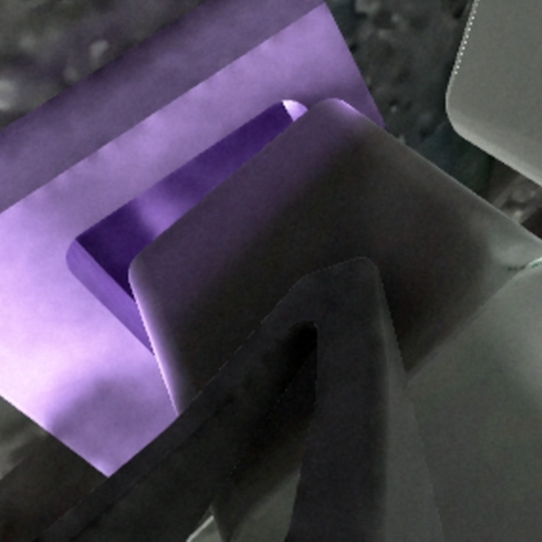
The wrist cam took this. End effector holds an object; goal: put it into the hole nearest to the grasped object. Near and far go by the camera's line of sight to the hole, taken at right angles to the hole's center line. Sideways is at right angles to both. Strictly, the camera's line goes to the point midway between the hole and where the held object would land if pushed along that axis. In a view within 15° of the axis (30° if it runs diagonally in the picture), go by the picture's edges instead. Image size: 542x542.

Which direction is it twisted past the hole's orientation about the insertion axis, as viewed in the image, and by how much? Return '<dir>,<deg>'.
counterclockwise,7
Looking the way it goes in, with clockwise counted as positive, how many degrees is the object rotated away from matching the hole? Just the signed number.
-7
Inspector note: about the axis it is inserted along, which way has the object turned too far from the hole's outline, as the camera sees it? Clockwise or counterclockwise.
counterclockwise
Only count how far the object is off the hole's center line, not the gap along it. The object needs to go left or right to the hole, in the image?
Left
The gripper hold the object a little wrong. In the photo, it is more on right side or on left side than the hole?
Right side
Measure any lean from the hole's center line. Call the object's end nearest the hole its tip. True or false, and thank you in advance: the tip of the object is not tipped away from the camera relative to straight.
False
